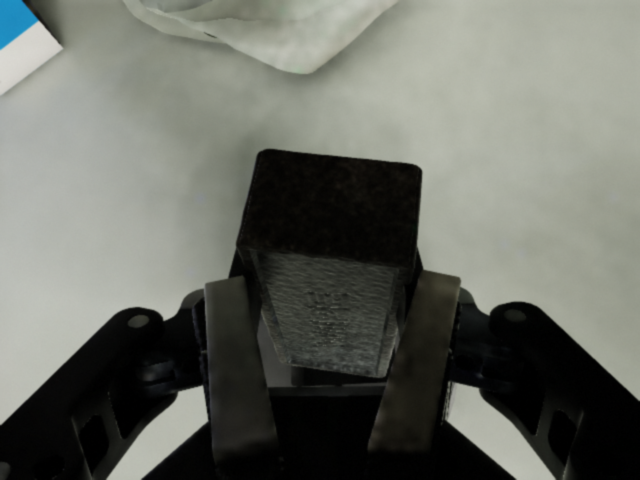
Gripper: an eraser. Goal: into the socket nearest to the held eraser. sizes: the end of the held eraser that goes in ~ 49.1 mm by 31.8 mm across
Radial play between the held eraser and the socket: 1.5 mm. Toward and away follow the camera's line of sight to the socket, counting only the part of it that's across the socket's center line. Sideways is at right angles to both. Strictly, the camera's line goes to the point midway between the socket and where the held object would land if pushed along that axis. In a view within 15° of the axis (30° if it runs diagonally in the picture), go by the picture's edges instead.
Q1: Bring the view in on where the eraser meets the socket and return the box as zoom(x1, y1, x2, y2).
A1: zoom(160, 130, 490, 460)
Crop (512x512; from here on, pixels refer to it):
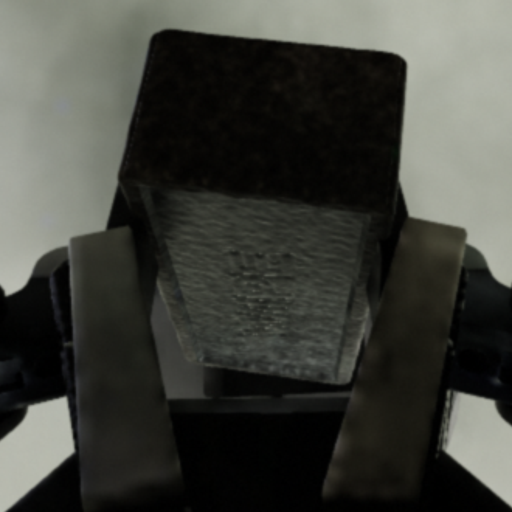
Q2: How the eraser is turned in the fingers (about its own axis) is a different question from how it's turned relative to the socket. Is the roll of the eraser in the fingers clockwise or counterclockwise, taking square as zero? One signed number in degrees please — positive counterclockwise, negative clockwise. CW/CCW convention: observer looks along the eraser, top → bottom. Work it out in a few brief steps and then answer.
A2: Across its bottom, its midline runs from [200, 313] to [350, 334]
Square in the fingers, that would run from [199, 325] to [350, 322]
So it's rolled about 9° clockwise
=> -9
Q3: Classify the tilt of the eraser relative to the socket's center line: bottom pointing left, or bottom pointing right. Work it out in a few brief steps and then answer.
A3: Bottom at [274, 323]
50 mm back along its center line: [271, 264]
If it were straight, that would be at [240, 267]
The difference has a component of 28.3 px right
At about 3.98 px/mm, that's 28.3 / 3.98 = 7.1 mm
Its top leans asin(7.1 / 50) = 8° that way, so its bottom points left
=> Left
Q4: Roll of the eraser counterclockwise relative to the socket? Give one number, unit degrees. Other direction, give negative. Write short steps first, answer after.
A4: Across its bottom, its midline runs from [200, 313] to [350, 334]
Matched to the socket, that would run from [199, 325] to [350, 322]
So it's rolled about 9° clockwise
=> -9
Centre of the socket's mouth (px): [283, 340]
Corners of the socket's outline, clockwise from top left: [205, 293], [361, 283], [368, 391], [203, 398]
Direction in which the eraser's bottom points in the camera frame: [0.04, 0.45, 0.89]
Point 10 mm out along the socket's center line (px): [277, 331]
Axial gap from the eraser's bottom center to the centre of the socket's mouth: 18.5 mm
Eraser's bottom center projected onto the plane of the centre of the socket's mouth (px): [284, 340]
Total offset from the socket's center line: 0.4 mm
